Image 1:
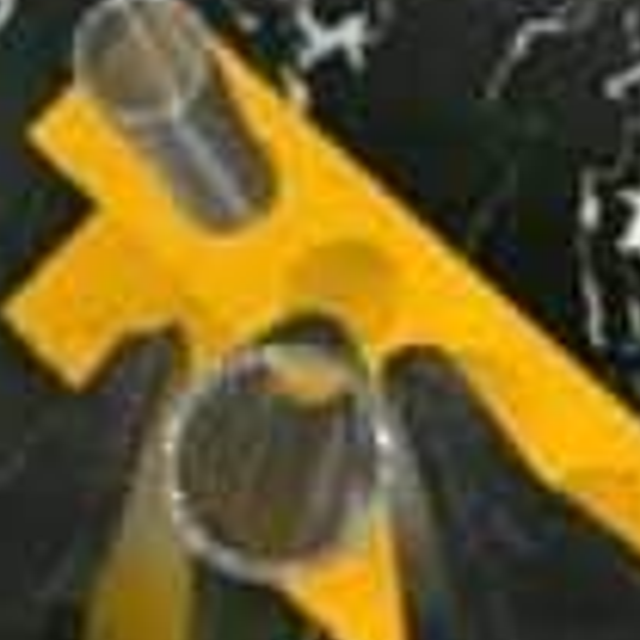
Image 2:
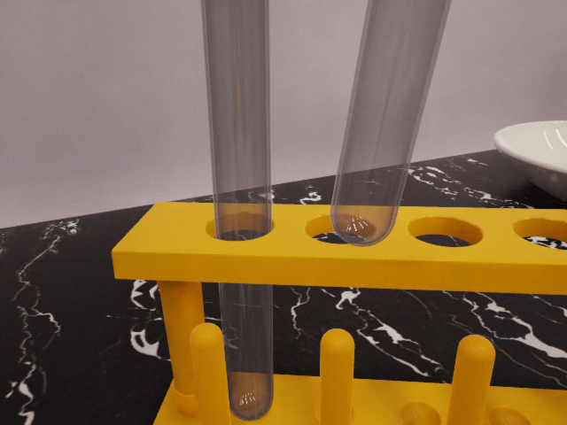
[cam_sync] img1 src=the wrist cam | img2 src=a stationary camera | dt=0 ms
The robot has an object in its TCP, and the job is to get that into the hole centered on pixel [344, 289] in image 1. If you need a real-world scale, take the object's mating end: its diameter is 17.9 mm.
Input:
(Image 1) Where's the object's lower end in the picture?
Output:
(311, 357)
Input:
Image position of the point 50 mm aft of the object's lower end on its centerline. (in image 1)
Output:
(306, 372)
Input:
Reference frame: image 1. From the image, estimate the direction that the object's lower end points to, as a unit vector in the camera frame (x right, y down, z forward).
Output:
[-0.02, 0.05, 1.00]
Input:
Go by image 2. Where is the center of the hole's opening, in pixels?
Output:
(339, 227)
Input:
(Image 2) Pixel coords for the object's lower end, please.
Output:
(356, 241)
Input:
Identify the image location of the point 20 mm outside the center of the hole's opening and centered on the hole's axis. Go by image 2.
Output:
(341, 166)
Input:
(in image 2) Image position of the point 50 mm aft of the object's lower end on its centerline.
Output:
(395, 60)
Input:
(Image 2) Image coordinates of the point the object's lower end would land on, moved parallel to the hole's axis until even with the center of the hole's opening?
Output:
(356, 248)
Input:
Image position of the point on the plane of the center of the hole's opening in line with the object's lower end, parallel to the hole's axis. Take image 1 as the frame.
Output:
(312, 358)
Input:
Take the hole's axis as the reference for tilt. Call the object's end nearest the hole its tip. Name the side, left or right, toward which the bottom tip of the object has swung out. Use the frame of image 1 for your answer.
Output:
left
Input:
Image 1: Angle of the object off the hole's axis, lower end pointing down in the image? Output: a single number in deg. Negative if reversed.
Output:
-8
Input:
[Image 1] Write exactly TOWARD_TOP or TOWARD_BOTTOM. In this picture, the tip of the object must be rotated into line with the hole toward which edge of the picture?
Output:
TOWARD_BOTTOM
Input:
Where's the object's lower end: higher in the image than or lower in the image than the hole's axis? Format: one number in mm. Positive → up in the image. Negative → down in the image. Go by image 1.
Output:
-13.0
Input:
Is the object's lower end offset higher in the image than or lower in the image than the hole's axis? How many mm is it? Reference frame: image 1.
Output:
lower, 13.0 mm
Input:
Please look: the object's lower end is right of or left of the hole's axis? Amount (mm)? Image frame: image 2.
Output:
right, 5.1 mm
